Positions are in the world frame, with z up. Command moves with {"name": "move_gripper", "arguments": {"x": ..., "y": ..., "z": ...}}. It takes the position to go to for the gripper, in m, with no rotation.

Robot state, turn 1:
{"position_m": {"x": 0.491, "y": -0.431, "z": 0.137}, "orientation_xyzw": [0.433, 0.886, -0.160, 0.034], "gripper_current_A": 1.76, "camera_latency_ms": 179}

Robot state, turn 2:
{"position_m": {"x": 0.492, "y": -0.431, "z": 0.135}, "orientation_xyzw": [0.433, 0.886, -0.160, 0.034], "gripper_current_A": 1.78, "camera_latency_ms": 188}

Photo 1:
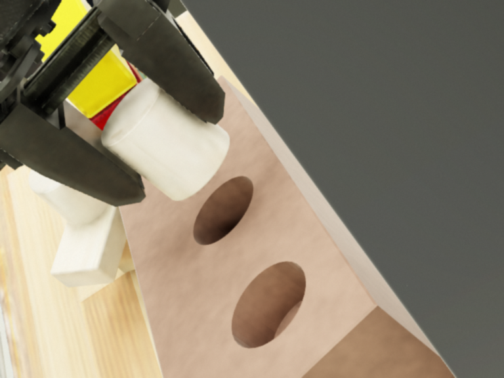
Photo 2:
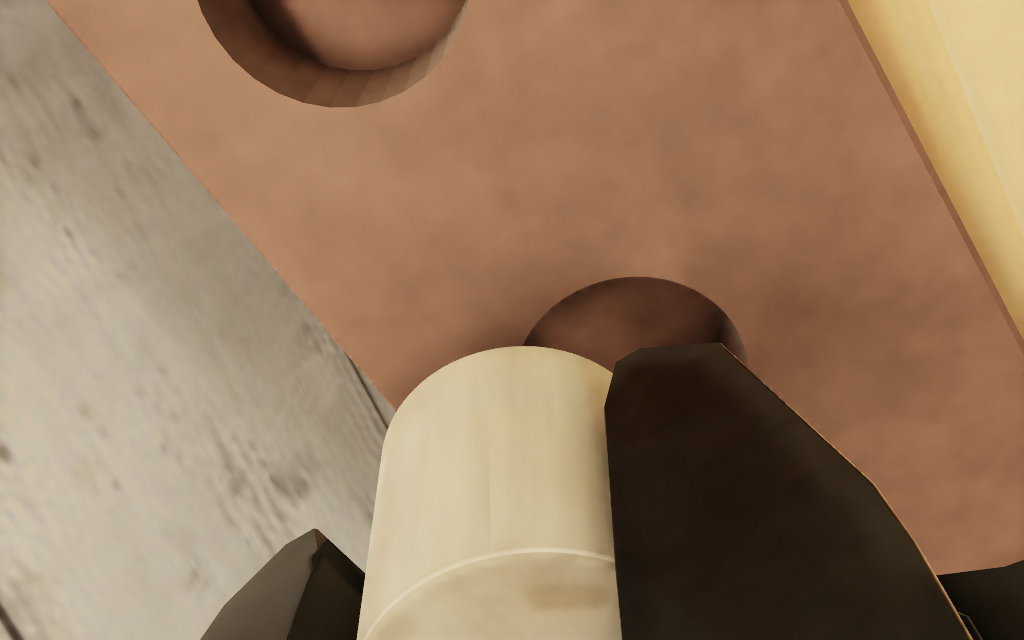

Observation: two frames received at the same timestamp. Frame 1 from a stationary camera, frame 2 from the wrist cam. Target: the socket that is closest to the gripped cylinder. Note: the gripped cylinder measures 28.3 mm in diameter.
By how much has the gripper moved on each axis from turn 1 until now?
{"x": 0.001, "y": 0.000, "z": -0.002}
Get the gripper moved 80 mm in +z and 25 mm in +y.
{"name": "move_gripper", "arguments": {"x": 0.492, "y": -0.406, "z": 0.215}}
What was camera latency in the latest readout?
188 ms
